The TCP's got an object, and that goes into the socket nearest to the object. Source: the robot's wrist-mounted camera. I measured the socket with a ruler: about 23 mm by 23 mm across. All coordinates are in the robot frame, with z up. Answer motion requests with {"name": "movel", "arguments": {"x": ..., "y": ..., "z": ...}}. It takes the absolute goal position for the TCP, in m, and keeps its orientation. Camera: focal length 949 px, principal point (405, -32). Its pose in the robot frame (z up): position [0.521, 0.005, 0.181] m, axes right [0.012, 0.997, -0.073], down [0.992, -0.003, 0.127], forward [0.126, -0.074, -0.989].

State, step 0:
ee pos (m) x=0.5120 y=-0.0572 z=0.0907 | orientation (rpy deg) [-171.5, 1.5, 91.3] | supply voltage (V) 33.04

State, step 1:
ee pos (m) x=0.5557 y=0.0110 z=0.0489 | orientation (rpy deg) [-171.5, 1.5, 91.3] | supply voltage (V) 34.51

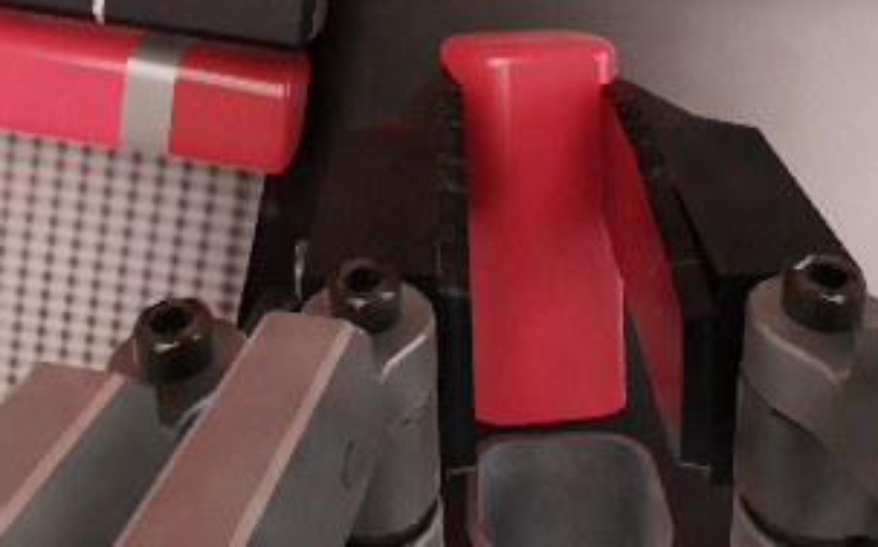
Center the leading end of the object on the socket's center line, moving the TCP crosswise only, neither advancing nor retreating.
{"name": "movel", "arguments": {"x": 0.5555, "y": 0.0143, "z": 0.0492}}

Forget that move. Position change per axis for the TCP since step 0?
x=0.0437 y=0.0682 z=-0.0418

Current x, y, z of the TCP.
x=0.5557 y=0.0110 z=0.0489

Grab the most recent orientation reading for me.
[-171.5, 1.5, 91.3]

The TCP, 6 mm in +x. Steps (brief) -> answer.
Now at x=0.5557 y=0.0110 z=0.0489
Move by x=0.0060 y=0.0000 z=0.0000
x: 0.5557 + 0.0060 = 0.5617
y: 0.0110 + 0.0000 = 0.0110
z: 0.0489 + 0.0000 = 0.0489
So: {"name": "movel", "arguments": {"x": 0.5617, "y": 0.0110, "z": 0.0489}}
